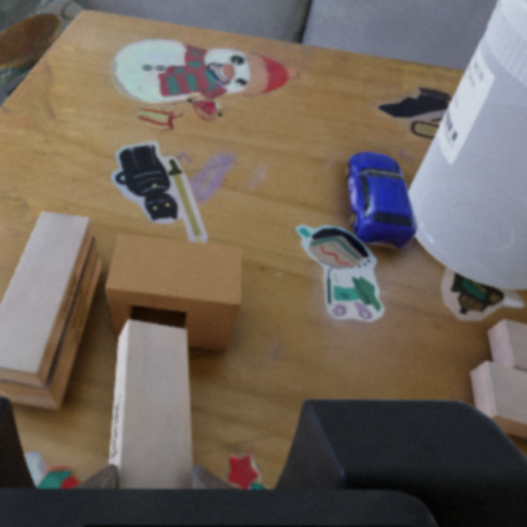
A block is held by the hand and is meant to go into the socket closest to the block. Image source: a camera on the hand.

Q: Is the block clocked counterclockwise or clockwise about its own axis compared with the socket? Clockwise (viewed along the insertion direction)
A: Clockwise
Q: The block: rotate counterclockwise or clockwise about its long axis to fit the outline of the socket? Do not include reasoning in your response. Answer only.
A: Counterclockwise
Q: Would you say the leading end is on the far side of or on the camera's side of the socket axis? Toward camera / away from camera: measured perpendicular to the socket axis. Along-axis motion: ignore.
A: Camera's side
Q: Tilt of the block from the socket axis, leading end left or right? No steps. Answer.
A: Left
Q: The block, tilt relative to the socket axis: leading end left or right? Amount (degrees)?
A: Left, 7 deg
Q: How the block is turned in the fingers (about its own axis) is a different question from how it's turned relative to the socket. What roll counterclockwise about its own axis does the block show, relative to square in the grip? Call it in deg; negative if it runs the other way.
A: -18
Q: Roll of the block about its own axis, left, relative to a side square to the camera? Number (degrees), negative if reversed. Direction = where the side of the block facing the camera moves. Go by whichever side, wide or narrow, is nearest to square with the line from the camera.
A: -17
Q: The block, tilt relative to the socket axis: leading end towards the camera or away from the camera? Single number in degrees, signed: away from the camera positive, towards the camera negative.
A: +6
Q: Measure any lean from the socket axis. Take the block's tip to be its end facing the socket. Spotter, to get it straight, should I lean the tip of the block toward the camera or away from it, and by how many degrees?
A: Toward the camera, 6°
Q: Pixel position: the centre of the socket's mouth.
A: (157, 316)
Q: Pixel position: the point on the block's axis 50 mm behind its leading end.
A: (150, 473)
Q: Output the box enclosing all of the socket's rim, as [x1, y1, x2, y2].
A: [127, 304, 186, 328]
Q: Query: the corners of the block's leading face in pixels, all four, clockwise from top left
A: (128, 318), (187, 328), (175, 345), (118, 336)
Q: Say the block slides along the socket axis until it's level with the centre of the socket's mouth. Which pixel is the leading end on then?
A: (157, 301)
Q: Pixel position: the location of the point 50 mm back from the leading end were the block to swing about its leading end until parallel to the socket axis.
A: (130, 475)
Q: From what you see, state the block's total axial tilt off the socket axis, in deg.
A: 9 deg
